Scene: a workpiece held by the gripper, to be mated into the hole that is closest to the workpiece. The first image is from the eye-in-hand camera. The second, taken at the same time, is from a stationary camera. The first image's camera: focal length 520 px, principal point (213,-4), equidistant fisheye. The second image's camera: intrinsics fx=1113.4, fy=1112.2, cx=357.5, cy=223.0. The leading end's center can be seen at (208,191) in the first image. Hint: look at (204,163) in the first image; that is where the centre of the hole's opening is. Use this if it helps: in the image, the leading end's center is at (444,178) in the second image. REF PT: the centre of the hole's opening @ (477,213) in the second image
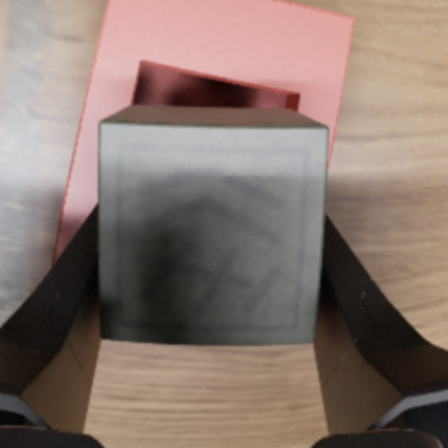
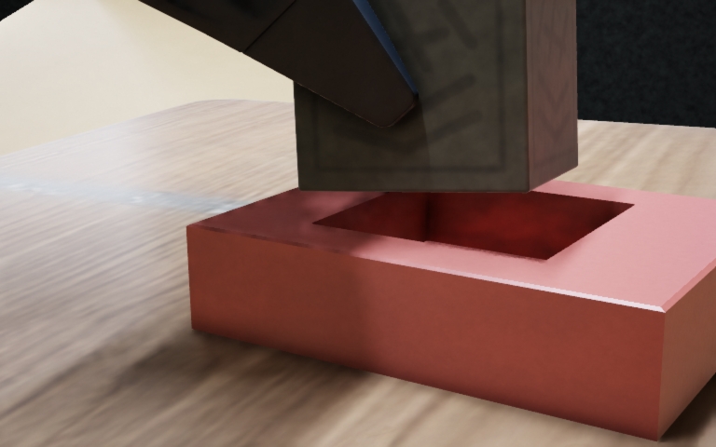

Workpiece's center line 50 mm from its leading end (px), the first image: (210,241)
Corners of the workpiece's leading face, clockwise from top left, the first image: (130,104), (291,108), (284,269), (128,266)
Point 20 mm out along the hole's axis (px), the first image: (210,171)
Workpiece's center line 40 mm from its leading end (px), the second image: (439,14)
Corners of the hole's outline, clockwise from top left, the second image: (310,223), (427,177), (636,204), (543,262)
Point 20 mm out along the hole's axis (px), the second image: (478,134)
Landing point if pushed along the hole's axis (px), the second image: (444,211)
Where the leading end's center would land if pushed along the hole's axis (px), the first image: (206,187)
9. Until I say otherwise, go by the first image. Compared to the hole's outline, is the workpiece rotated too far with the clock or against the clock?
against
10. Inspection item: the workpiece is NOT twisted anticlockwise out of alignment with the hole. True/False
False
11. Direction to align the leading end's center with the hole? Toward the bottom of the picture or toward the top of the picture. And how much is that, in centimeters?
Up, 0.83 cm
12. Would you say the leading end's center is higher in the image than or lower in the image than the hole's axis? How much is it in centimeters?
Lower, 0.83 cm
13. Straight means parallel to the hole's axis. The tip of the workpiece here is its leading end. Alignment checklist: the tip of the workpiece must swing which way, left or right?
left
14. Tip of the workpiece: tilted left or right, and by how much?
Right by 6°
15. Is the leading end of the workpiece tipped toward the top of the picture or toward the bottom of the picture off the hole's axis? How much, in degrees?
Up, 4°
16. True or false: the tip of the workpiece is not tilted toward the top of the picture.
False
